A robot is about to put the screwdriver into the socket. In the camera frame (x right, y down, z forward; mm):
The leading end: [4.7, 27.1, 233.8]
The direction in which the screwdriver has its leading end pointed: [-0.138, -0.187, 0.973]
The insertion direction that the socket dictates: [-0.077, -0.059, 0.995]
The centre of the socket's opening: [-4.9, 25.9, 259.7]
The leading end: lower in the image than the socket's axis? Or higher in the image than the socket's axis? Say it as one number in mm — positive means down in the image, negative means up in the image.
-0.3

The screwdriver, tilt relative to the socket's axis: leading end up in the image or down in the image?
Up

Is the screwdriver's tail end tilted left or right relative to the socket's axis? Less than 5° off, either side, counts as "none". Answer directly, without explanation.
none

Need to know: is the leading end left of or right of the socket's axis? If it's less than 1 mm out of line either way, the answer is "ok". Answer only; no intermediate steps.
Right
